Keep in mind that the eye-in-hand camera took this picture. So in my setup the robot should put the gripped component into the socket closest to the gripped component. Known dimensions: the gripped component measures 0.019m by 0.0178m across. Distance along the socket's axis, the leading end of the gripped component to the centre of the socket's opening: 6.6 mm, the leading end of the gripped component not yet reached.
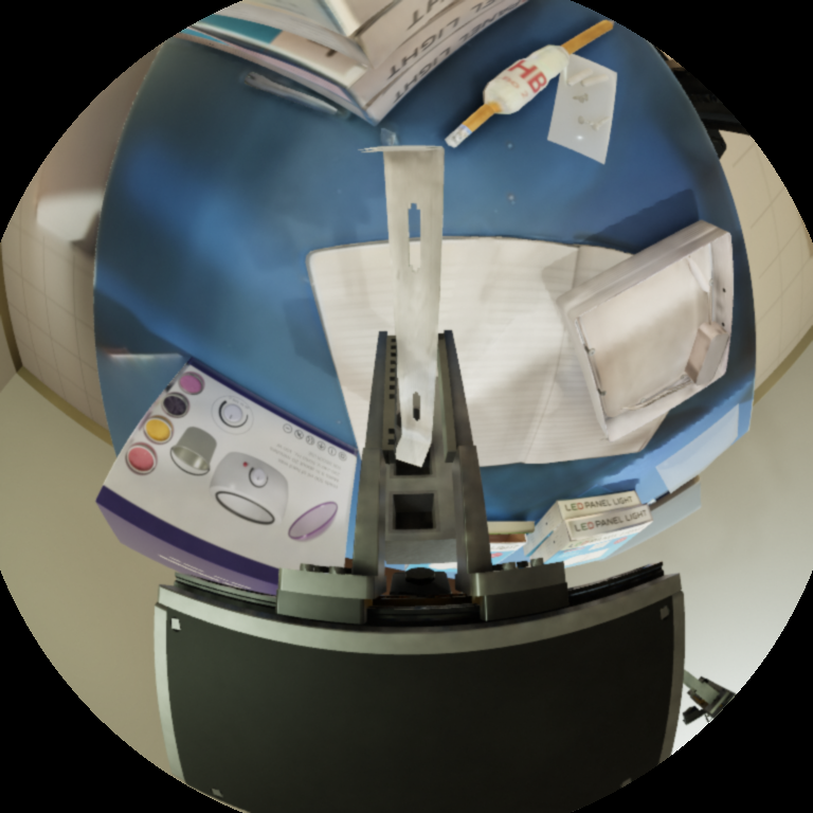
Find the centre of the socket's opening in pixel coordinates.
(412, 460)

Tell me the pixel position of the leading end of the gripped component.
(411, 450)

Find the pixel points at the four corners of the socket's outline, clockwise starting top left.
(394, 446), (430, 445), (432, 474), (393, 475)

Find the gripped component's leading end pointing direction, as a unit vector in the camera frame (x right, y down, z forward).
[0.03, 0.62, 0.78]

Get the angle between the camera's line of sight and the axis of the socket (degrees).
36 degrees

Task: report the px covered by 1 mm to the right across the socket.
1.6

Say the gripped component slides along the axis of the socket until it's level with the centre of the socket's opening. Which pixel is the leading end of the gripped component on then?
(412, 456)

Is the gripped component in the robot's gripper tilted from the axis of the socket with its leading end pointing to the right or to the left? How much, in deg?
0 degrees

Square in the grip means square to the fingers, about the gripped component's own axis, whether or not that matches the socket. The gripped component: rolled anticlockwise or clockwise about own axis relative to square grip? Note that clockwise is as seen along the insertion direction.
clockwise

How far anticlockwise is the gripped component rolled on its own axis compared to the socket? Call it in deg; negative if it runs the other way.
-22

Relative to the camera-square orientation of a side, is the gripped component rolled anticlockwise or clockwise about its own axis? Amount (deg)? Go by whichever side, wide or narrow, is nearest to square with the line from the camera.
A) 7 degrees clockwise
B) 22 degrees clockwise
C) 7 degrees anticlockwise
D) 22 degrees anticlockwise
B

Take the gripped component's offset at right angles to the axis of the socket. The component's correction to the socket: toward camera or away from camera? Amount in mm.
Toward camera, 2.7 mm.

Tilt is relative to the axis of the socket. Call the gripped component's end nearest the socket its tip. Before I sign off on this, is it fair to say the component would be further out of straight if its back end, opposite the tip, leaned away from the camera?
No

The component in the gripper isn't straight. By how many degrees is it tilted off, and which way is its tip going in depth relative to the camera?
8°, tip away from the camera
